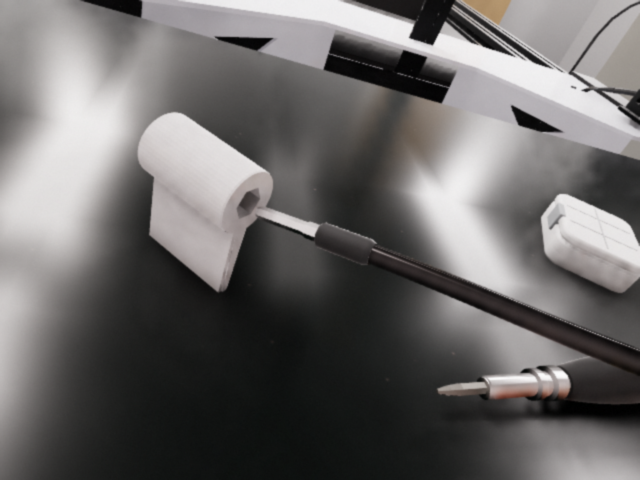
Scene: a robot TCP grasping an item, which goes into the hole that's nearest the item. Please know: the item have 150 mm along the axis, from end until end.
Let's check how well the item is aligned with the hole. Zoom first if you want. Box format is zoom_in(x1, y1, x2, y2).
zoom_in(190, 130, 350, 290)
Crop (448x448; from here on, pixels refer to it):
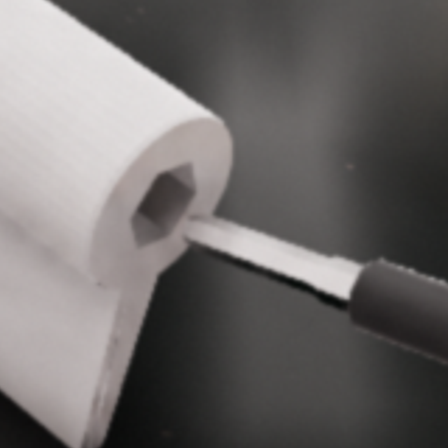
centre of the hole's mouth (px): [164, 205]
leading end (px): [188, 227]
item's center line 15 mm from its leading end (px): [314, 275]
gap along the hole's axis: 2.3 mm
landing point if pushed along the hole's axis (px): [172, 215]
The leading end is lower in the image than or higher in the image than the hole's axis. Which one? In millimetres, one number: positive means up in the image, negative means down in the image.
-0.3
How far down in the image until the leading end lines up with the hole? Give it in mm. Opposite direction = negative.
-0.3
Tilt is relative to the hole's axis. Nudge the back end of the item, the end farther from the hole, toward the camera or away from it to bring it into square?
Away from it
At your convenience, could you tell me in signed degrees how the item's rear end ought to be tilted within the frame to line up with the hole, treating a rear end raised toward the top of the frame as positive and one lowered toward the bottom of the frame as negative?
-13.5°
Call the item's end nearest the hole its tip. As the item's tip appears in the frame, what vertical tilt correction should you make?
Tip tilted up
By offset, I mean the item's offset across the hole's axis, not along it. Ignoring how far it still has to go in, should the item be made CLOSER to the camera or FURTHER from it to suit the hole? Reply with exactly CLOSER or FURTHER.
CLOSER
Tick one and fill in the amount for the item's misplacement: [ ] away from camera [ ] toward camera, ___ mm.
Away from camera, 2.7 mm
